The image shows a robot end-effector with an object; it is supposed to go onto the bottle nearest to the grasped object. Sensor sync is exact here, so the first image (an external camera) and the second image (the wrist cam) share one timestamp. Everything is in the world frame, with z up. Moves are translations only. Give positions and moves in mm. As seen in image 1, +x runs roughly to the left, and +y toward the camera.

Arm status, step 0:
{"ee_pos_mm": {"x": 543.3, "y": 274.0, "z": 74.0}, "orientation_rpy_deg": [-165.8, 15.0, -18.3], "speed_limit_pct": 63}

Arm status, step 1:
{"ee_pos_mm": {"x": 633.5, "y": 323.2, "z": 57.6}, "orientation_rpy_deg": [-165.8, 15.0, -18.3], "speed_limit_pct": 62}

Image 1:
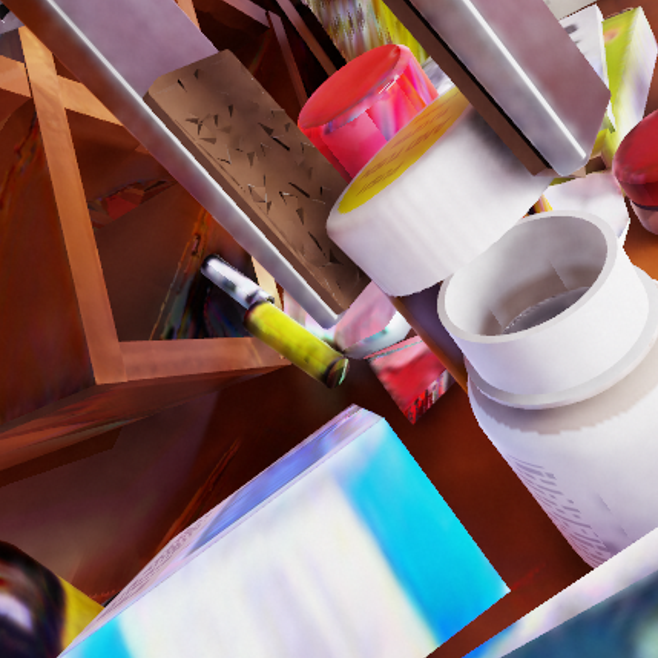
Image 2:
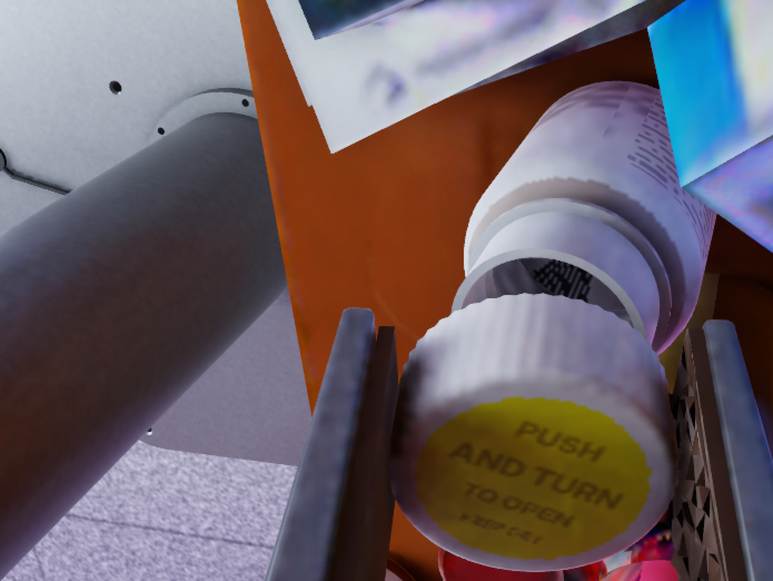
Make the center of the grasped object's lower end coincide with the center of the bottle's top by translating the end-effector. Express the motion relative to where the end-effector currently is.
{"x": -1.7, "y": 0.9, "z": -14.7}
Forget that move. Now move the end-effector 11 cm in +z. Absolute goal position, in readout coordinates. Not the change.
{"x": 633.5, "y": 323.2, "z": 167.6}
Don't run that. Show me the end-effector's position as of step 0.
{"x": 543.3, "y": 274.0, "z": 74.0}
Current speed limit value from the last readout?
62%
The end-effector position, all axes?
{"x": 633.5, "y": 323.2, "z": 57.6}
